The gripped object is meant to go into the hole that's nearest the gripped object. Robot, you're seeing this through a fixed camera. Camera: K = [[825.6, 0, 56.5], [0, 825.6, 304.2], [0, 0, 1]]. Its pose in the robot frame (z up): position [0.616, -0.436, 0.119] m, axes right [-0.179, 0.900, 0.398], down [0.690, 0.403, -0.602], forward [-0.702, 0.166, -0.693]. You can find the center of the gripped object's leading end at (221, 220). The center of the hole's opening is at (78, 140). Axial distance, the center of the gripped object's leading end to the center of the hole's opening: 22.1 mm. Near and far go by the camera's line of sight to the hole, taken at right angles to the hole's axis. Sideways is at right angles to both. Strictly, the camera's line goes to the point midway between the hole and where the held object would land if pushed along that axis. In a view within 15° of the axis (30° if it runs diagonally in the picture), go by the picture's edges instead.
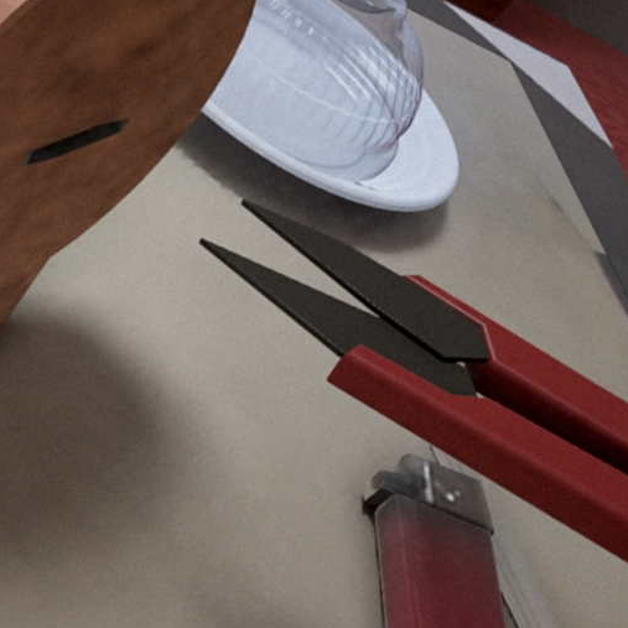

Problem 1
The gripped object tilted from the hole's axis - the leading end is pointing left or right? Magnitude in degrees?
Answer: 14° left
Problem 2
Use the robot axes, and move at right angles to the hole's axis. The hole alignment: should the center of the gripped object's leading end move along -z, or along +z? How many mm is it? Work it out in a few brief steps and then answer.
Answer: Move right ≈ -6.3 mm, along [-0.47, 0.33, 0.82]
Move to the far side ≈ -0.3 mm, along [-0.67, 0.47, -0.57]
z: -6.3 × 0.82 + -0.3 × -0.57 = -5.0 mm
=> 5.0 mm -z
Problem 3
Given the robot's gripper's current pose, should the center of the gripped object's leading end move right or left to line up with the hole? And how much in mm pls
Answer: 6.3 mm left
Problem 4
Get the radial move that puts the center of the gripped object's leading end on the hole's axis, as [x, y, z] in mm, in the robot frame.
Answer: [3.1, -2.2, -5.0]
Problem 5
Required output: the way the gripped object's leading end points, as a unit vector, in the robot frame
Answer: [-0.44, -0.88, -0.19]
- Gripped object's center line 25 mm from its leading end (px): (394, 324)
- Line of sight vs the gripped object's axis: 79°
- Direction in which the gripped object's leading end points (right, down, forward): [-0.79, -0.54, 0.30]
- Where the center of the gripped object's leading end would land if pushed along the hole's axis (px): (111, 108)
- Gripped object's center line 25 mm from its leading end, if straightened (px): (361, 361)
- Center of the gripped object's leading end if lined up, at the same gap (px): (186, 253)
